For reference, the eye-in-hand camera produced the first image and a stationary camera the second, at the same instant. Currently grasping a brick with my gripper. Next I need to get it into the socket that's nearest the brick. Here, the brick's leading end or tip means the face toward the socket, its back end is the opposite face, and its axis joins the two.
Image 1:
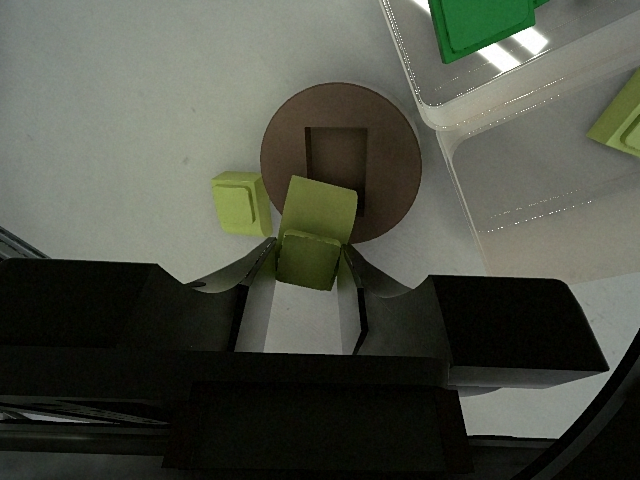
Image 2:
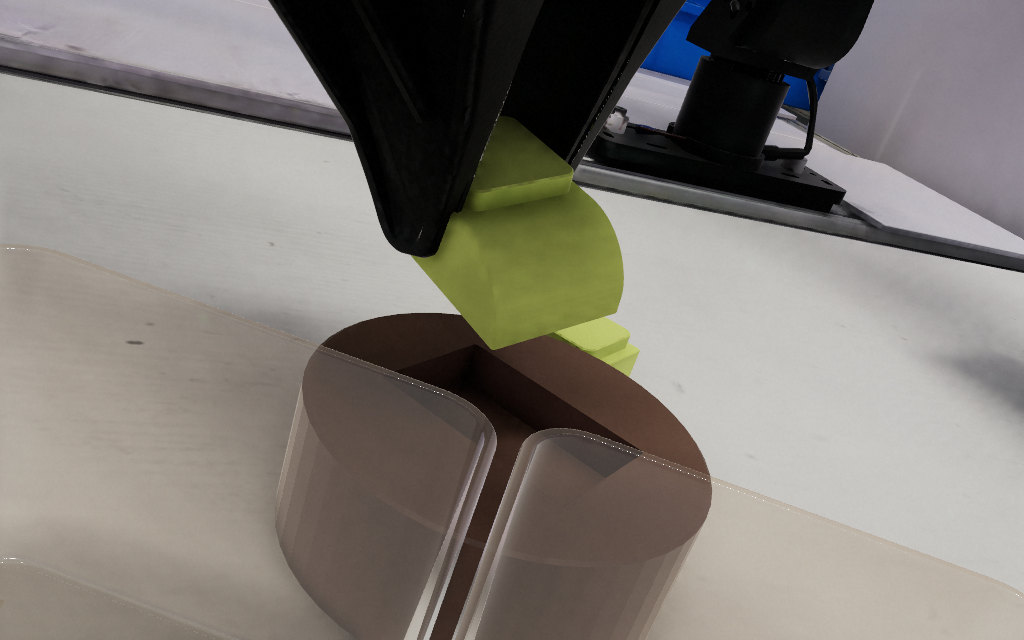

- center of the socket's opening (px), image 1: (335, 174)
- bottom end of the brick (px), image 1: (312, 226)
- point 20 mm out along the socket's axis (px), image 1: (327, 187)
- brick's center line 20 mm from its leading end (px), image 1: (311, 245)
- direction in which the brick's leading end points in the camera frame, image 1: [0.01, -0.46, 0.89]
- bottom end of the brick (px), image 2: (494, 265)
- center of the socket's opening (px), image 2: (514, 414)
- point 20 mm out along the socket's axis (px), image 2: (542, 334)
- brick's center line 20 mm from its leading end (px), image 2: (510, 186)
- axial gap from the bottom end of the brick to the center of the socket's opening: 24.8 mm
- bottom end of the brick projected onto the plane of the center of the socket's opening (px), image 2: (464, 361)
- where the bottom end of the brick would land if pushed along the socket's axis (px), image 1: (324, 207)
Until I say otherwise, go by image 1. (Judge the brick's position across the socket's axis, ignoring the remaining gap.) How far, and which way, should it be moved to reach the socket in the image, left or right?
6.2 mm right
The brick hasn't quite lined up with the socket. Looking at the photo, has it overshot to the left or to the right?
It has overshot to the left.
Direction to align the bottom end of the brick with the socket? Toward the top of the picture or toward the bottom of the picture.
up
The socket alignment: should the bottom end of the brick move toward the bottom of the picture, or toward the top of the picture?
up
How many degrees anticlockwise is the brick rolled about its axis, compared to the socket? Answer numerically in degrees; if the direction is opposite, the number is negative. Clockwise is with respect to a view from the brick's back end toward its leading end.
-16.1
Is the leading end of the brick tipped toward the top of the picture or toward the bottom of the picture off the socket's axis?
down
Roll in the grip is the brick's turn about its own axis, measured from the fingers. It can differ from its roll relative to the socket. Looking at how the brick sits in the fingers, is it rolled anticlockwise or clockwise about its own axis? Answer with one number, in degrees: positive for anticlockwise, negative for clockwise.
-12.1
